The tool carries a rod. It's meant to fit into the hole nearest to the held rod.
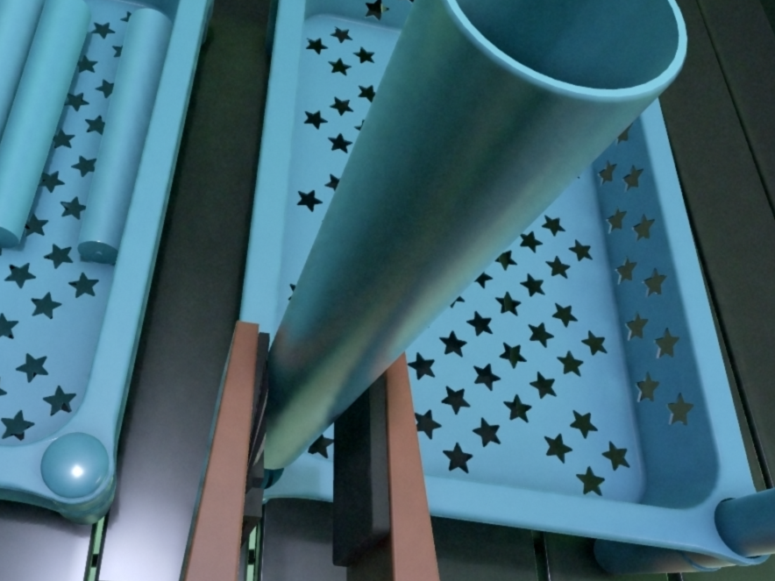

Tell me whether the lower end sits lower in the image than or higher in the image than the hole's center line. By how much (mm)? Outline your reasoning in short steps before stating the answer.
Lower end at (270, 436), hole at (253, 458)
Gap along the axis ≈ 34.0 mm
Pushed straight in, it lands at (249, 468)
Its miss has a component of 10.2 px toward the bottom of the picture
Scale that way ≈ 3.27 px/mm
Offset = 10.2 / 3.27 = 3.1 mm
So: 3.1 mm lower
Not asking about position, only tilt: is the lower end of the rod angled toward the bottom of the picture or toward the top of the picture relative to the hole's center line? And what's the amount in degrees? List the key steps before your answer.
Lower end at (270, 436)
50 mm back along its center line: (317, 365)
If it were straight, that would be at (319, 361)
The difference has a component of 4.1 px toward the bottom of the picture
At about 4.87 px/mm, that's 4.1 / 4.87 = 0.8 mm
Its rear end leans asin(0.8 / 50) = 1° that way, so its lower end points toward the top of the picture
So: 1 degree up
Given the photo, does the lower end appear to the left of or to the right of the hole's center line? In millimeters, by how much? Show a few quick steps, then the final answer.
Lower end at (270, 436), hole at (253, 458)
Gap along the axis ≈ 34.0 mm
Pushed straight in, it lands at (249, 468)
Its miss has a component of 3.9 px left
Scale that way ≈ 3.26 px/mm
Offset = 3.9 / 3.26 = 1.2 mm
So: 1.2 mm left
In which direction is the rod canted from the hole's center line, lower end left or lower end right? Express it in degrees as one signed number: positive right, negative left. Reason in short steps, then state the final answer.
Lower end at (270, 436)
50 mm back along its center line: (317, 365)
If it were straight, that would be at (319, 361)
The difference has a component of 1.6 px left
At about 5.14 px/mm, that's 1.6 / 5.14 = 0.3 mm
Its rear end leans asin(0.3 / 50) = 0° that way
So: 0
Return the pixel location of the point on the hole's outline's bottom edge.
(253, 490)
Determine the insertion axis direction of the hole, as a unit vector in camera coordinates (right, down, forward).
[-0.17, 0.44, 0.88]
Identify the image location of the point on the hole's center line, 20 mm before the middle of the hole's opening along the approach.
(265, 440)
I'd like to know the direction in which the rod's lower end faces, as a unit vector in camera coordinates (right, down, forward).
[-0.17, 0.42, 0.89]
